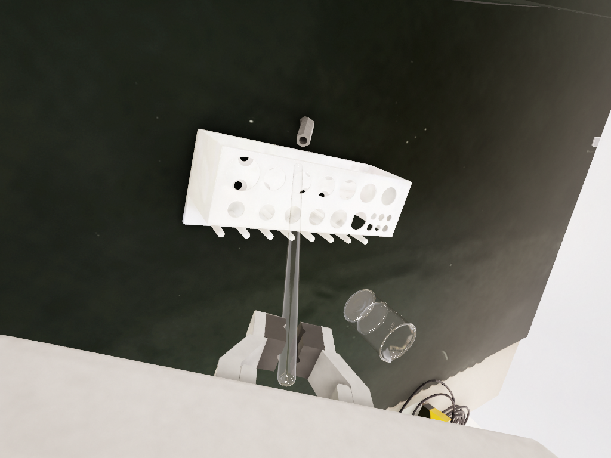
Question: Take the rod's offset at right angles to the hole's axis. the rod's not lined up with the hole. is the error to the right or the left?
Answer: to the right
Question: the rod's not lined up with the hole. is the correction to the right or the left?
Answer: to the left
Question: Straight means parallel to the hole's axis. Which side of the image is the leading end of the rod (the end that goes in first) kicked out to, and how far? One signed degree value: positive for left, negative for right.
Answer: 5°
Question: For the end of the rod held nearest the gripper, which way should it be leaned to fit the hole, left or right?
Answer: left
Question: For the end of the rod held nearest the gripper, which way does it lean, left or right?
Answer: right
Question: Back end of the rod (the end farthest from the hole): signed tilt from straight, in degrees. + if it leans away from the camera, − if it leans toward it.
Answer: -2°
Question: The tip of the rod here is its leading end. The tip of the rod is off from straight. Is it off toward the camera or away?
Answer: away
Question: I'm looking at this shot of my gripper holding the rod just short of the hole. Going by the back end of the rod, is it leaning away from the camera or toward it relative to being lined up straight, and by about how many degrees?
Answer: Toward the camera, 2°
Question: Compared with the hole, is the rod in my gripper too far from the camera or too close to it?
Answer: It's too close to the camera.
